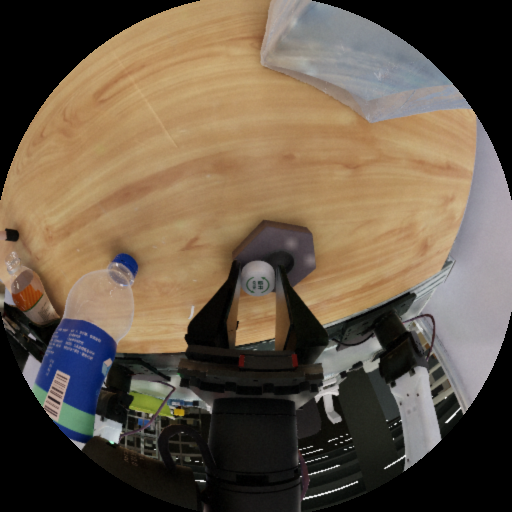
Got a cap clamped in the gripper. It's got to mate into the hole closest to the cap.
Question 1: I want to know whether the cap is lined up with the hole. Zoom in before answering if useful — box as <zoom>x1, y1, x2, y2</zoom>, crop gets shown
<zoom>190, 190, 320, 320</zoom>
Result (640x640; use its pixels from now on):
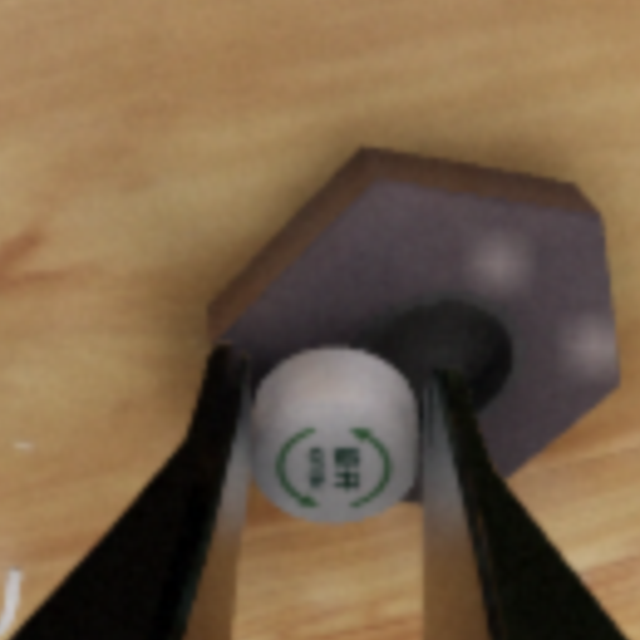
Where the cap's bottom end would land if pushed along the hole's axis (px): [331, 400]
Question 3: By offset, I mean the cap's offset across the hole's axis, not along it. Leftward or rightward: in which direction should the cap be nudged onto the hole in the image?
Rightward
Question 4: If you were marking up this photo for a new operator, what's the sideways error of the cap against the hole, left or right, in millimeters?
Left, 20.4 mm
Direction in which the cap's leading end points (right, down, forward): [0.02, -0.54, 0.84]
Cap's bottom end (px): [334, 414]
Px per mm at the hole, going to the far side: 3.9
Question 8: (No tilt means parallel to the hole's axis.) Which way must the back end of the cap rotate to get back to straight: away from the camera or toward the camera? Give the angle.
Away from the camera, 6°
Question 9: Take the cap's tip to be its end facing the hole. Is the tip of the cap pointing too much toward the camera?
No
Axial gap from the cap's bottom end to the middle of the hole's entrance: 4.0 mm
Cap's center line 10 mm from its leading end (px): [334, 449]
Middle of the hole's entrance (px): [434, 370]
